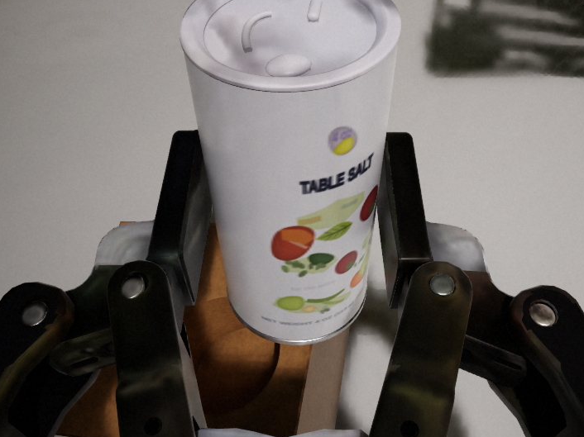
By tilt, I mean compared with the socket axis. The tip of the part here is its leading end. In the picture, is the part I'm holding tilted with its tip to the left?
Yes
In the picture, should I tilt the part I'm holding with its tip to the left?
No
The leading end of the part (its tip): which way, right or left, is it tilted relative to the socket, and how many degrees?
Left, 14.4°
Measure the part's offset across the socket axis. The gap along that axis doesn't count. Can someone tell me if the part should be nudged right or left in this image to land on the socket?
It should be nudged left.
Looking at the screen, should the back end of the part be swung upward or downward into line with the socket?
downward
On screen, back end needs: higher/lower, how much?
Lower, 6.9°
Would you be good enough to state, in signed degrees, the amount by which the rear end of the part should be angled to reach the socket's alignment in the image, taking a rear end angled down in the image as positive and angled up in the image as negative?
+6.9°
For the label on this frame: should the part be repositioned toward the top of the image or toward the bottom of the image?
Bottom
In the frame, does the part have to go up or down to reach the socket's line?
It has to go down in the frame.
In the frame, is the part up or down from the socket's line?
It's up from the line in the frame.
